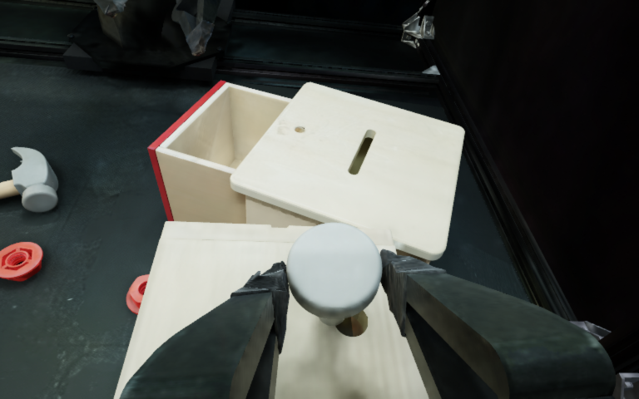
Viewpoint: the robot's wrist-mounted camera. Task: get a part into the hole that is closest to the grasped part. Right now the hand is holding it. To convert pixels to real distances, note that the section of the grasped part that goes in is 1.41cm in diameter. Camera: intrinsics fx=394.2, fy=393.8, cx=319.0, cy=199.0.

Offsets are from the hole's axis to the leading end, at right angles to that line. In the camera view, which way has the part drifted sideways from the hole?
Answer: To the left

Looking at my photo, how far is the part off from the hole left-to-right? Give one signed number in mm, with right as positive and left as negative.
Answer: -9.6 mm

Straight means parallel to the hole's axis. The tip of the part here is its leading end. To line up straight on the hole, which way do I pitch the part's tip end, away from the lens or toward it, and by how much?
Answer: Toward the lens, 13°

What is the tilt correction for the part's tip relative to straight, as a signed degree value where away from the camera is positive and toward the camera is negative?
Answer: -13°

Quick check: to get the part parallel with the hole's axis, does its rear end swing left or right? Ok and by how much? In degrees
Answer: 3° right

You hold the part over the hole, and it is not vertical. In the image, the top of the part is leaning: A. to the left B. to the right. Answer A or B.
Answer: A

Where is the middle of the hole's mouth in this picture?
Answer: [350, 319]

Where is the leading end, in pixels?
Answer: [331, 311]

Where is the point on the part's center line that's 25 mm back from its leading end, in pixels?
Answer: [332, 292]

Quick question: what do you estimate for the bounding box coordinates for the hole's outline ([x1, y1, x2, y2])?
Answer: [333, 304, 367, 336]

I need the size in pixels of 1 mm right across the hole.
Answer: 2.2

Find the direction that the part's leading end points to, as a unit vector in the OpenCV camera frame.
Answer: [0.01, 0.54, 0.84]

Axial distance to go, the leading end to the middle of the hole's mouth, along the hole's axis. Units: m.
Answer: 0.0033 m

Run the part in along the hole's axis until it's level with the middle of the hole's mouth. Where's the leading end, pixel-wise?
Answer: [330, 314]
